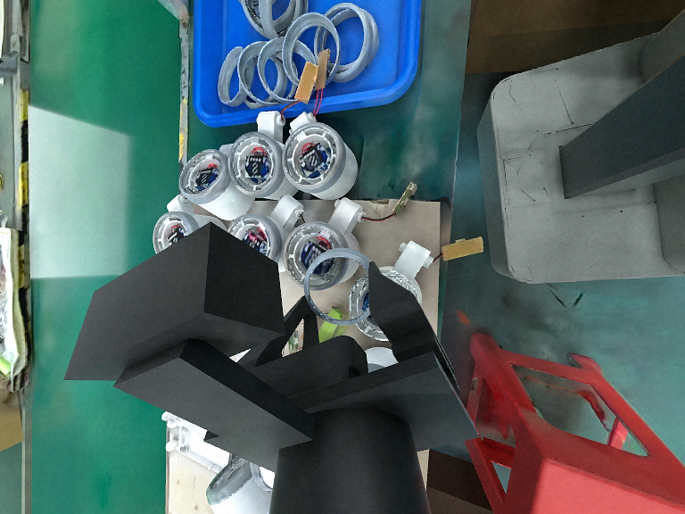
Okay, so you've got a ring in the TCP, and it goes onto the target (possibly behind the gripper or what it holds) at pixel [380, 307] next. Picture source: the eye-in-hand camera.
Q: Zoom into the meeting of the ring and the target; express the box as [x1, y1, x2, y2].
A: [230, 170, 460, 400]
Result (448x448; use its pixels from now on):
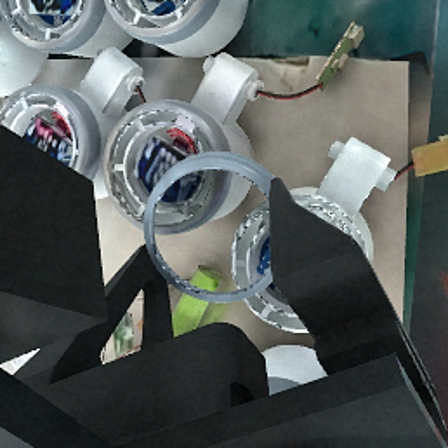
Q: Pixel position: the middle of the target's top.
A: (293, 268)
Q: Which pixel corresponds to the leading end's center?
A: (219, 225)
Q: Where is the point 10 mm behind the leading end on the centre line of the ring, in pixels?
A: (214, 232)
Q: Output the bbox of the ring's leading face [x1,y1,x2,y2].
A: [148, 151, 294, 295]
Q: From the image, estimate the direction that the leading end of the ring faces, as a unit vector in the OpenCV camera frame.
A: [0.19, -0.16, 0.97]
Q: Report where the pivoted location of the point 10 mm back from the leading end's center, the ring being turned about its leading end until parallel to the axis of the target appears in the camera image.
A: (210, 228)
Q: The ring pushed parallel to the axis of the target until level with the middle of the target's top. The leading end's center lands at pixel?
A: (225, 222)
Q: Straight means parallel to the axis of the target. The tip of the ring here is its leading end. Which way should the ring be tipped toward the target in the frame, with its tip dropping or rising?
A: dropping
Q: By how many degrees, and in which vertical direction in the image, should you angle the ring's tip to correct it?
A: 7.2° down
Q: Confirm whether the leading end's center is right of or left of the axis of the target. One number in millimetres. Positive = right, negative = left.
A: -28.6
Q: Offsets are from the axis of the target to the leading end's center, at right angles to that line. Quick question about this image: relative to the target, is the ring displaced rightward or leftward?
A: It's displaced leftward.
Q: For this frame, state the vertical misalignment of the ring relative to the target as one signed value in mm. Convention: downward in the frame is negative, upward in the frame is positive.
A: +16.9 mm
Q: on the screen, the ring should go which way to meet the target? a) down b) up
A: a
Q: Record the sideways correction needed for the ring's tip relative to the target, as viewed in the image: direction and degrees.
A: Right, 8.5°
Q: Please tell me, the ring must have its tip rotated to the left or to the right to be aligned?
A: To the right.
